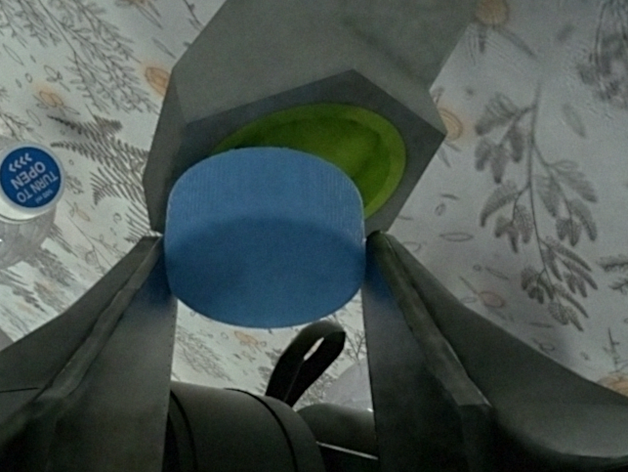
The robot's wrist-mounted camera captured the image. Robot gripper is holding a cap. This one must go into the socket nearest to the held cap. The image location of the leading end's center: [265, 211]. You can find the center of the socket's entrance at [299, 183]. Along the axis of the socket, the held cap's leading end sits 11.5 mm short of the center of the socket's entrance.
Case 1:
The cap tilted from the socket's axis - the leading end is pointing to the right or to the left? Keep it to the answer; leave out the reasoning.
Right
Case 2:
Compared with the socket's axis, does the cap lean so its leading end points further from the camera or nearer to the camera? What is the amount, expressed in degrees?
Further, 3°
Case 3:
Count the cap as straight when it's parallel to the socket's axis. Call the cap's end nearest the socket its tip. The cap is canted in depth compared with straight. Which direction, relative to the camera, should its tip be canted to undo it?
Toward the camera
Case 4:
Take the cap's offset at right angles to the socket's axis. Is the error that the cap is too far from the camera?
No
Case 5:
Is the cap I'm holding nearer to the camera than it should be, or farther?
It's nearer than it should be.
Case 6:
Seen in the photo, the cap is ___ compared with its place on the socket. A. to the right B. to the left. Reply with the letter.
B
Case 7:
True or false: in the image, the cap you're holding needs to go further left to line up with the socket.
False
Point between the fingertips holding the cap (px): [264, 204]
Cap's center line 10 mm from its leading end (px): [264, 259]
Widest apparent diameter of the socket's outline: 190 px
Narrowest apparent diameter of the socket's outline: 117 px
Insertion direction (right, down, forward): [-0.23, -0.78, 0.58]
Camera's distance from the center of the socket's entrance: 16.5 cm
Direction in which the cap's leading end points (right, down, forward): [0.00, -0.79, 0.62]
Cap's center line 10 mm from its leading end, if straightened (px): [279, 259]
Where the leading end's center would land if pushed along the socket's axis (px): [251, 160]
